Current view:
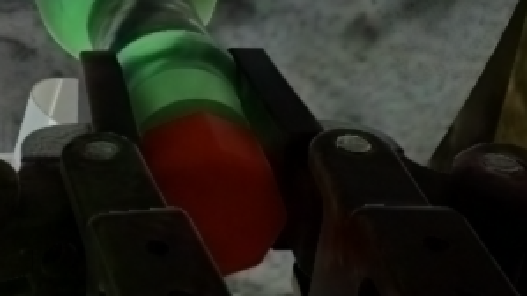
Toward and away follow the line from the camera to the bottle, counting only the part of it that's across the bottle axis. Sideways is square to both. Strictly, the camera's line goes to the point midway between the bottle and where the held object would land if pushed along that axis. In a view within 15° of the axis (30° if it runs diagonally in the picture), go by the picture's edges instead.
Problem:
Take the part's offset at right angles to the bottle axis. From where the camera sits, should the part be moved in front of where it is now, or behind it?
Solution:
in front
